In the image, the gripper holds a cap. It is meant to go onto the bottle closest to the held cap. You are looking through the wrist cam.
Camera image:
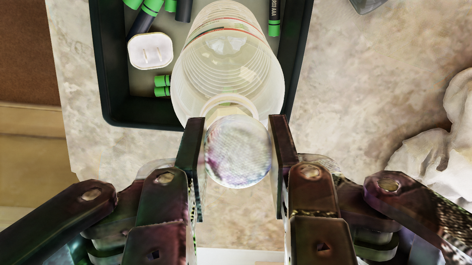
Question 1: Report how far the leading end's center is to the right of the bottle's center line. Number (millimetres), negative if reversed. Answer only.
2.9
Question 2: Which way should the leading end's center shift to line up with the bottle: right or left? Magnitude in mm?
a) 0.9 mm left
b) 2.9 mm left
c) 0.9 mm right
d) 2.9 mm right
b
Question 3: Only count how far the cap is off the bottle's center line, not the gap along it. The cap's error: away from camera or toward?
Toward the camera.
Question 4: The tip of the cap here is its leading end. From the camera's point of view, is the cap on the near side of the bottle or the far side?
The near side.
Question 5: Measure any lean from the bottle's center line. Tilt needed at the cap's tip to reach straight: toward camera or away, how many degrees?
Toward, 11°
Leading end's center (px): [237, 146]
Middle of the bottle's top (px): [229, 136]
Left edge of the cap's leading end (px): [202, 148]
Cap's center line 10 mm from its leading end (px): [237, 157]
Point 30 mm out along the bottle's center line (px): [231, 178]
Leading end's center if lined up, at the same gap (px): [230, 154]
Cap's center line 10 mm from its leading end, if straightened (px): [238, 161]
